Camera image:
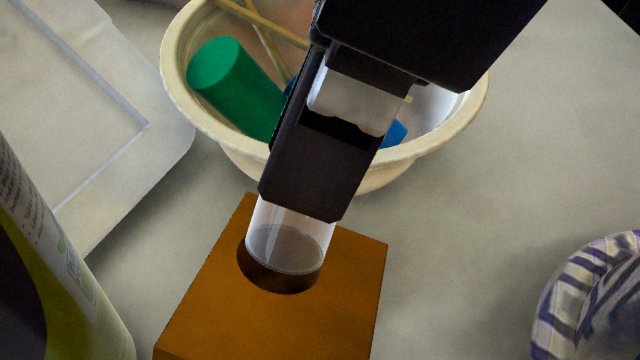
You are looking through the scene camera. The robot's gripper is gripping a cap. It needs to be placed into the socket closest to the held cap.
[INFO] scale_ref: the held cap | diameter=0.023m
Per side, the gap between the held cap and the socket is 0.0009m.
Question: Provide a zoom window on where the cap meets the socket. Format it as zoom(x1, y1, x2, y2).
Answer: zoom(210, 170, 380, 340)
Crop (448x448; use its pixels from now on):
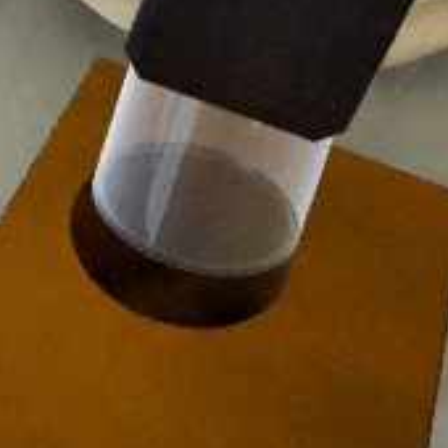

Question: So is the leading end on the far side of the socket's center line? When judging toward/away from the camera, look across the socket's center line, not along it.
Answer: Yes

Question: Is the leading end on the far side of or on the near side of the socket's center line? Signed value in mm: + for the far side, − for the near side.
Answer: 2

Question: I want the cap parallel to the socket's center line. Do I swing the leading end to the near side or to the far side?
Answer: Far side

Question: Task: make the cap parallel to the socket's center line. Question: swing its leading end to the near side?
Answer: No
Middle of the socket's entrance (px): (184, 234)
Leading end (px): (197, 205)
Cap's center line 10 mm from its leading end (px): (222, 129)
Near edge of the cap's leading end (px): (175, 267)
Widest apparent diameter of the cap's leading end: 213 px
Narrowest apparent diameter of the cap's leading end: 122 px
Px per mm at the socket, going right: 9.3
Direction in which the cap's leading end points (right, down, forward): [-0.29, 0.85, 0.43]
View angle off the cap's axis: 56 deg
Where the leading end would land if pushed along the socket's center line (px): (192, 219)
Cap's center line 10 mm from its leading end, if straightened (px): (219, 140)
